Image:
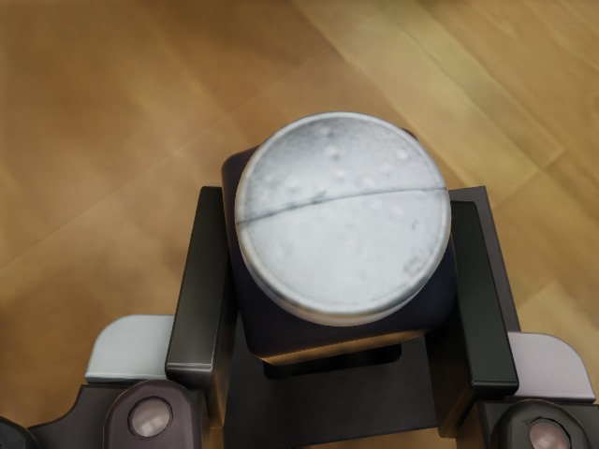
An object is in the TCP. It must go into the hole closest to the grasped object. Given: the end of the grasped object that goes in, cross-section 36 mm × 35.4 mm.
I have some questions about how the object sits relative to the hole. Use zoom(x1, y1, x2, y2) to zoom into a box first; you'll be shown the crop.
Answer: zoom(190, 89, 550, 449)
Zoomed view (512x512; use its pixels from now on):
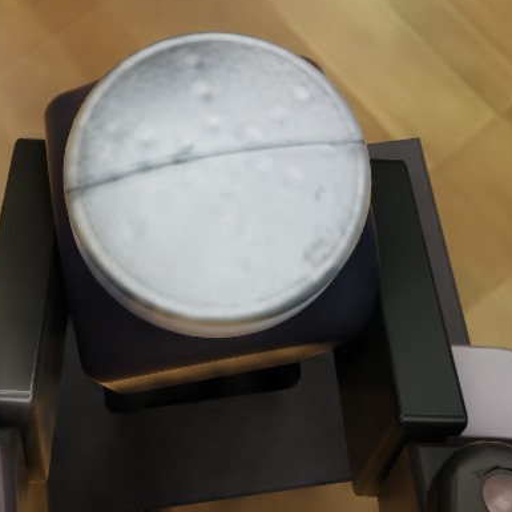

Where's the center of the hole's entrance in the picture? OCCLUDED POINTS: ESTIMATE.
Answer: [186, 299]

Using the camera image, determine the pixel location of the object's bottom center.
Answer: [192, 279]

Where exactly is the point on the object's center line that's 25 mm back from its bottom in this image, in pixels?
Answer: [202, 252]

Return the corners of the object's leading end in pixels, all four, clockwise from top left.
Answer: [80, 203], [266, 171], [309, 360], [111, 397]

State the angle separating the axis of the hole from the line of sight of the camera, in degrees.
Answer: 9

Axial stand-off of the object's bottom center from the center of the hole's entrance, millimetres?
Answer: Unclear when looking along the axis: about 2 to 19 mm. A side view would settle it.

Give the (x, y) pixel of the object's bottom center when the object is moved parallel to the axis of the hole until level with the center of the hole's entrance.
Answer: [189, 291]

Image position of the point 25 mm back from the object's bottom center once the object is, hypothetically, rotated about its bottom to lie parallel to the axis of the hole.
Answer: [198, 249]

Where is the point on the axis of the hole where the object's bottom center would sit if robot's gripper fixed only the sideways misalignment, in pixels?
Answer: [189, 288]

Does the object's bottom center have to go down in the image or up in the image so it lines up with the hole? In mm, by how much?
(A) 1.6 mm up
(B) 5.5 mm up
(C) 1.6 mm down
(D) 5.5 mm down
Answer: C

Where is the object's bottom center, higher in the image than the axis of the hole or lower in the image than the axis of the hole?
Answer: higher

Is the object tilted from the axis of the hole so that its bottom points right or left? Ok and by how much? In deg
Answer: 1° left

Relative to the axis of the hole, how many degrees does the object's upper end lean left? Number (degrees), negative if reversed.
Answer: -1

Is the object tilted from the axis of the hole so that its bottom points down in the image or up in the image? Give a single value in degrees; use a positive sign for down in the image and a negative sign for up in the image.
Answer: -1

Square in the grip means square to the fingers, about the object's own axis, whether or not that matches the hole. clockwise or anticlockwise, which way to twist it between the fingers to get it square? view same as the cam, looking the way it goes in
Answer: clockwise

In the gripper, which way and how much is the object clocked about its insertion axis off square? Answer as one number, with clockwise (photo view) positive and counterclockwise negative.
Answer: -13°

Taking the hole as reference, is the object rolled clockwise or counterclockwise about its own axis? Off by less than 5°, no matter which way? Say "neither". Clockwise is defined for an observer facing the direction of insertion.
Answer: neither
